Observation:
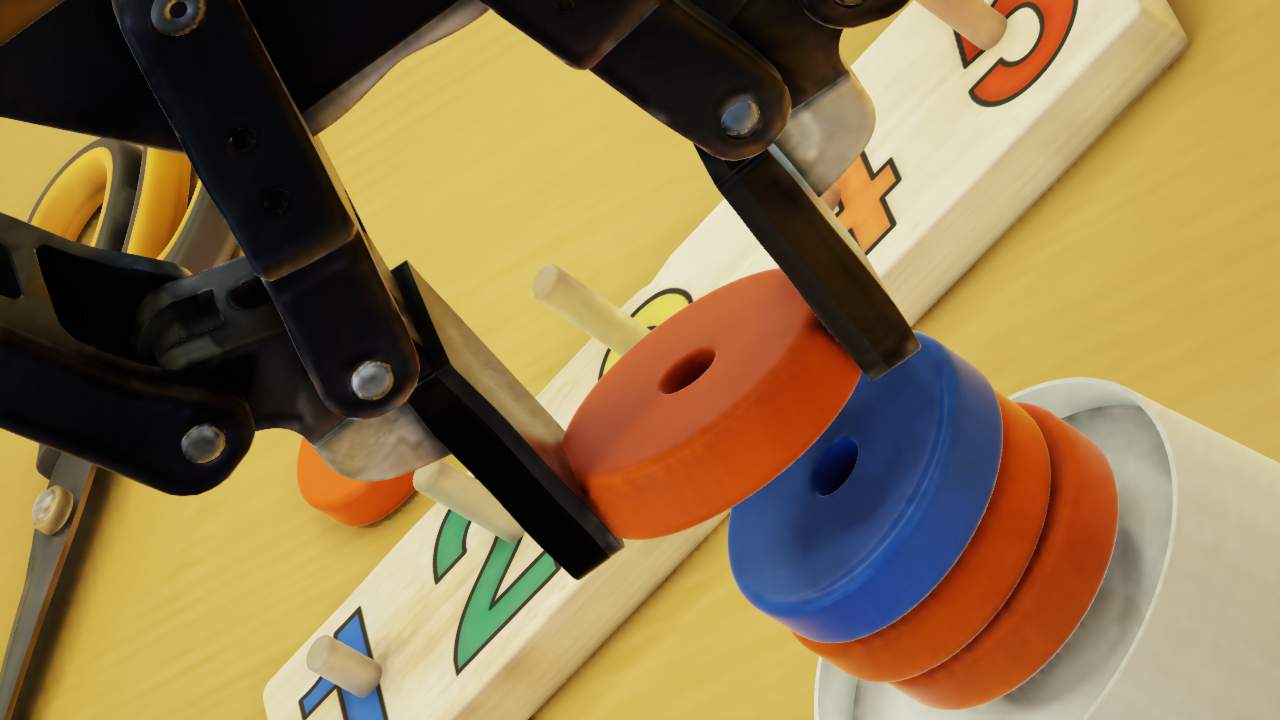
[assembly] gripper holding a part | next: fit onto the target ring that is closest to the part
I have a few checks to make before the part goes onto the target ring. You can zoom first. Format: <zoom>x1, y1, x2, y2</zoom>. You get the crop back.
<zoom>410, 20, 1110, 720</zoom>
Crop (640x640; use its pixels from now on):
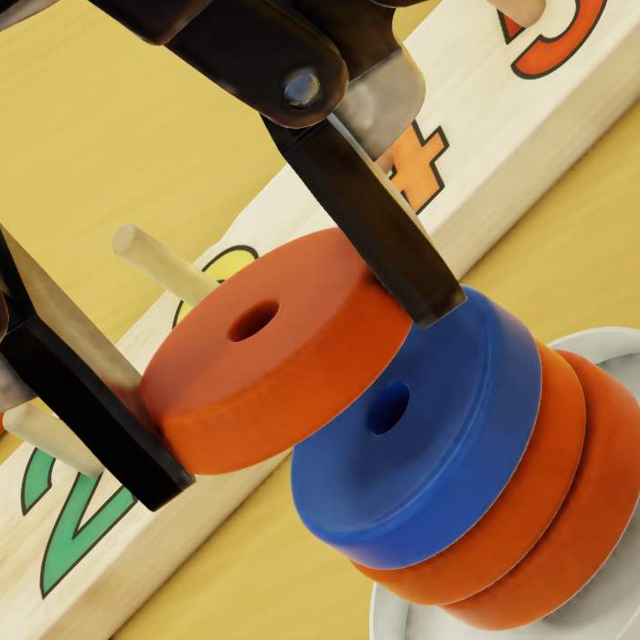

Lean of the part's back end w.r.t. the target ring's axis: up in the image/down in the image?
Up

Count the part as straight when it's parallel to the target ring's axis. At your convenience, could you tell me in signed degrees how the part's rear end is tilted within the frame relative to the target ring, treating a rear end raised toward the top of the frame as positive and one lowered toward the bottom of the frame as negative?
+18°

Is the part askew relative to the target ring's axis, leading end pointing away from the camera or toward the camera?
Toward

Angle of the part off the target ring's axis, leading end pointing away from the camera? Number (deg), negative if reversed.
-8
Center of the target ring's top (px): [386, 407]
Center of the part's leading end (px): [298, 378]
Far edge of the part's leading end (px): [245, 351]
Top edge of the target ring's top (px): [465, 284]
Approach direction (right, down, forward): [0.73, 0.47, 0.50]
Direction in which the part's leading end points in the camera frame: [0.57, 0.74, 0.35]
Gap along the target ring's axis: 13.8 mm
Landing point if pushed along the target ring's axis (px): [376, 428]
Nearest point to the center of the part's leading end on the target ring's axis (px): [308, 357]
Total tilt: 20 degrees
